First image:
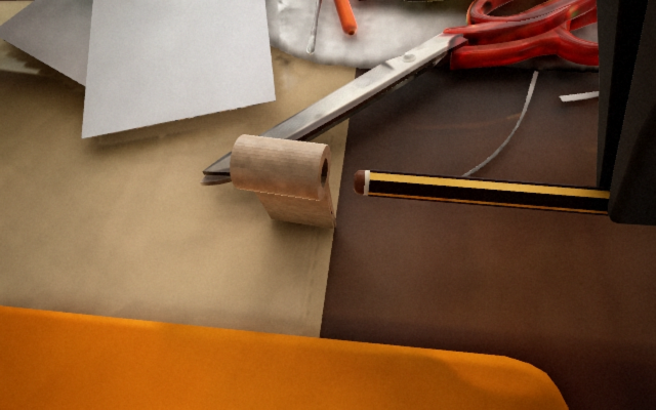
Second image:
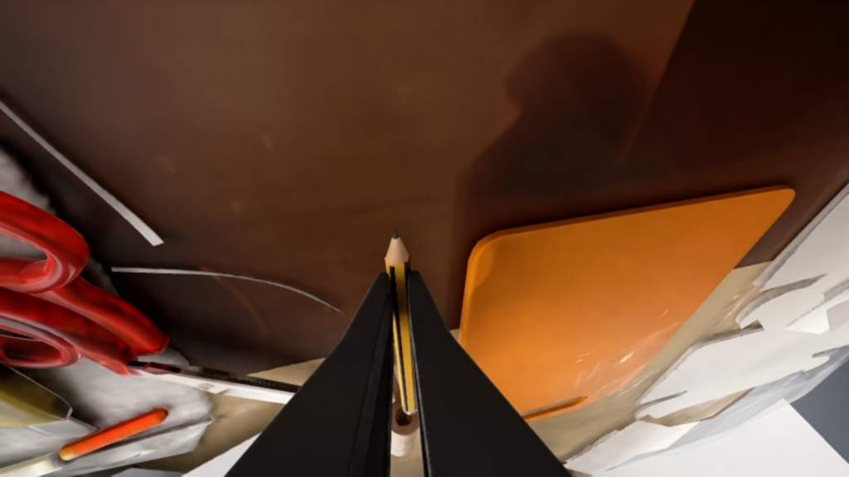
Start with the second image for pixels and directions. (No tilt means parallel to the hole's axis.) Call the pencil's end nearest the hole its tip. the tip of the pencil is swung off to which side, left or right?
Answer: right

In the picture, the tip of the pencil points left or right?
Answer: right

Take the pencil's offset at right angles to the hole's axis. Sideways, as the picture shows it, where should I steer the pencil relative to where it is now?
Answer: Further left
